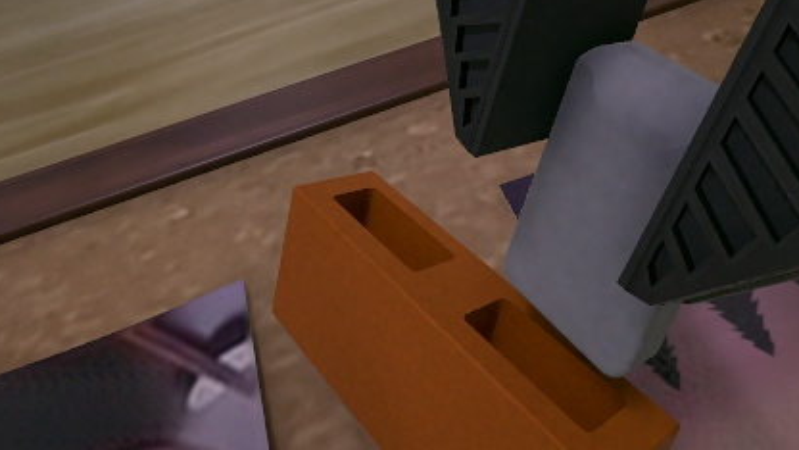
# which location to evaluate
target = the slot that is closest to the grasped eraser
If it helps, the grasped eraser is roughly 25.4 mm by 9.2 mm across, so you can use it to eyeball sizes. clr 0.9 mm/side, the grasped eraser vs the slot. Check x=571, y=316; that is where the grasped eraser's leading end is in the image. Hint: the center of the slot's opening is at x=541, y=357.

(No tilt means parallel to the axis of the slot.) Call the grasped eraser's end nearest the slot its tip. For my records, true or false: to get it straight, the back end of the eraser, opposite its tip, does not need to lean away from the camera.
False

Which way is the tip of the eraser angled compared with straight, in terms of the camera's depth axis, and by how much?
Away from the camera, 6°

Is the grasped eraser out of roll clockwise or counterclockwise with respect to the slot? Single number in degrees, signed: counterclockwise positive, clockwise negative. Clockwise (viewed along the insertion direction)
-2

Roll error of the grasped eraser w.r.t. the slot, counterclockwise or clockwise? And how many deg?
Clockwise, 2°

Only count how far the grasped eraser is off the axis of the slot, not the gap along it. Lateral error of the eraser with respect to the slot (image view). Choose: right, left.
Right

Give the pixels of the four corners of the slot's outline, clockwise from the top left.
x=460, y=316, x=504, y=296, x=629, y=402, x=588, y=435

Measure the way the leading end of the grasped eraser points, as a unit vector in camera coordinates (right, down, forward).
[-0.23, 0.86, 0.45]

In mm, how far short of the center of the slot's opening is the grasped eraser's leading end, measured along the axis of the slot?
9.2 mm

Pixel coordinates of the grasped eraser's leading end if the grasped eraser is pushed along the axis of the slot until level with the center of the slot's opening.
x=554, y=363

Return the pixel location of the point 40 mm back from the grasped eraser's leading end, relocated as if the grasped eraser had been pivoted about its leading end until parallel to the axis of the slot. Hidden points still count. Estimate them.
x=661, y=77
